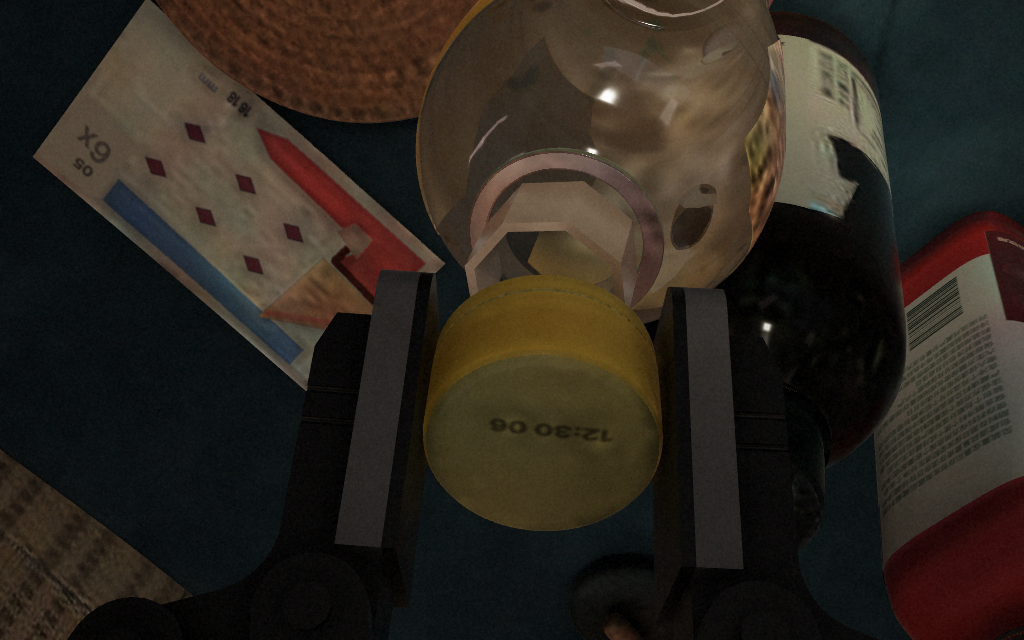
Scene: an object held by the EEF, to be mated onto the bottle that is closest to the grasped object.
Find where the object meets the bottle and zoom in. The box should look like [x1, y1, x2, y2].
[330, 120, 700, 490]
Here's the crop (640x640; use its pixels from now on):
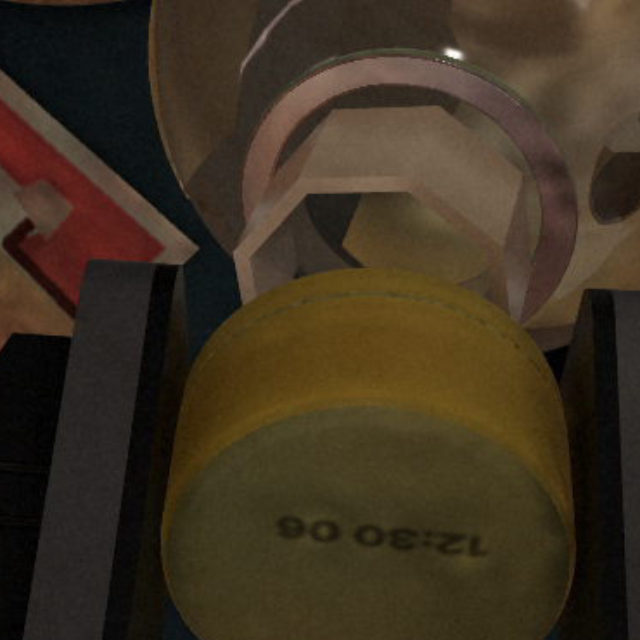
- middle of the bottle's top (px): (372, 299)
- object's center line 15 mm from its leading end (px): (366, 551)
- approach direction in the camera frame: [0.21, -0.54, 0.82]
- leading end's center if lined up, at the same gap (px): (335, 401)
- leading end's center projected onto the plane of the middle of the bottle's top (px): (405, 322)

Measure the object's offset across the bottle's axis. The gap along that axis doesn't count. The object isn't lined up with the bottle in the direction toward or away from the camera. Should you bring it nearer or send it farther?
Nearer

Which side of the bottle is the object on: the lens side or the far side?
the far side

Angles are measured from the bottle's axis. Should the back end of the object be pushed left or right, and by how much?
Left, 10°
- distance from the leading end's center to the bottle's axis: 3.5 mm
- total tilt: 10°
